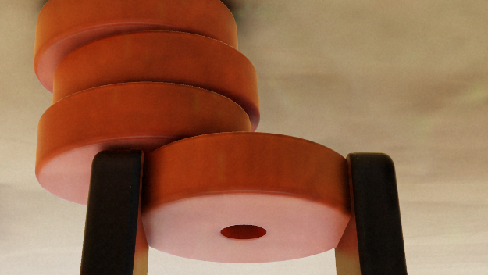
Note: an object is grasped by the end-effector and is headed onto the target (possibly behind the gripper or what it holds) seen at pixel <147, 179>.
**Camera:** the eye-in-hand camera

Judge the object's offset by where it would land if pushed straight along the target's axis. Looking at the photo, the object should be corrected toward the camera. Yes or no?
No
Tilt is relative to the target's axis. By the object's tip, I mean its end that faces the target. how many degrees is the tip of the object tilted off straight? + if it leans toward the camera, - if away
-2°
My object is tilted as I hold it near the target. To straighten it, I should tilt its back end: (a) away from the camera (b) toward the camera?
a
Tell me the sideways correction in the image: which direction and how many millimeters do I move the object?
Left, 17 mm
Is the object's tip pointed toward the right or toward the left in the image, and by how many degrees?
Toward the right, 4°
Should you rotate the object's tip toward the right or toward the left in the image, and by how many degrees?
Toward the left, 4°
